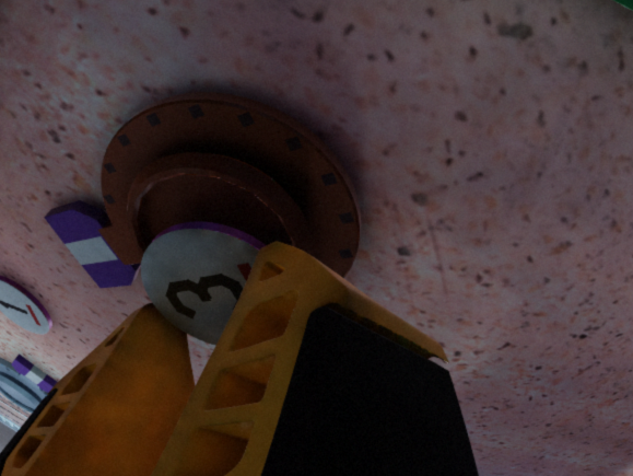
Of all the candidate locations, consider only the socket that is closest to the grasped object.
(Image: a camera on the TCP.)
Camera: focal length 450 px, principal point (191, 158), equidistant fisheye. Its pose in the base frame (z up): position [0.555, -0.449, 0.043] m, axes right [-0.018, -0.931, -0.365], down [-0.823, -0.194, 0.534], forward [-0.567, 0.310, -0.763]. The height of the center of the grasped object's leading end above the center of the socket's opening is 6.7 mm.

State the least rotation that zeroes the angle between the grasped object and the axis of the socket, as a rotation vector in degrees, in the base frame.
[1, -5, 0]
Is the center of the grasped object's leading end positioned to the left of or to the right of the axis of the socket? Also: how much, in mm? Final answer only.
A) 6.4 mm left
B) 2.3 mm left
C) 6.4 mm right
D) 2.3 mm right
C
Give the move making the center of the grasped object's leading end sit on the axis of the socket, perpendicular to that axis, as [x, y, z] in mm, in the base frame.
[6.6, 4.8, 0.0]
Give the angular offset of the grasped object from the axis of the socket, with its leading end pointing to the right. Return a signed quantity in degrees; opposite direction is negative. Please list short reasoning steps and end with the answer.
Leading end at (219, 286)
10 mm back along its center line: (204, 315)
If it were straight, that would be at (205, 317)
The difference has a component of 1.5 px to the left
At about 4.3 px/mm, that's 1.5 / 4.3 = 0.3 mm
Its tail end leans asin(0.3 / 10) = 2° that way, so its leading end points to the right
So: 2
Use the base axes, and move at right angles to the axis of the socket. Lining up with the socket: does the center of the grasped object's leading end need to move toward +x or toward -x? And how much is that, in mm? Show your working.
Move to the right ≈ -6.4 mm, along [-0.27, -0.96, 0.00]
Move away from the viewer ≈ -5.1 mm, along [-0.96, 0.27, 0.00]
x: -6.4 × -0.27 + -5.1 × -0.96 = 6.6 mm
So: +x, 6.6 mm
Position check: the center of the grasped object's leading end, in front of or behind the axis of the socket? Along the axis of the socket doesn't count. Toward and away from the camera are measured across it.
behind
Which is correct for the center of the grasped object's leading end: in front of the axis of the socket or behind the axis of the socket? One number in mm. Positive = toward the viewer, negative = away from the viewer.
-5.1
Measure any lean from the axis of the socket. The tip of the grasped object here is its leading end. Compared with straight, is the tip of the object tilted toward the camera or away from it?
The tip is tilted 4° away from the camera.
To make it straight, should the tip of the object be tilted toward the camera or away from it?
The tip should be tilted 4° toward the camera.
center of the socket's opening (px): (210, 245)
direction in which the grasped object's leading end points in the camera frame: [0.38, -0.46, 0.80]
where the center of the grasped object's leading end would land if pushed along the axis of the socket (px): (227, 267)
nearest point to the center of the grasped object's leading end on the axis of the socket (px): (200, 264)
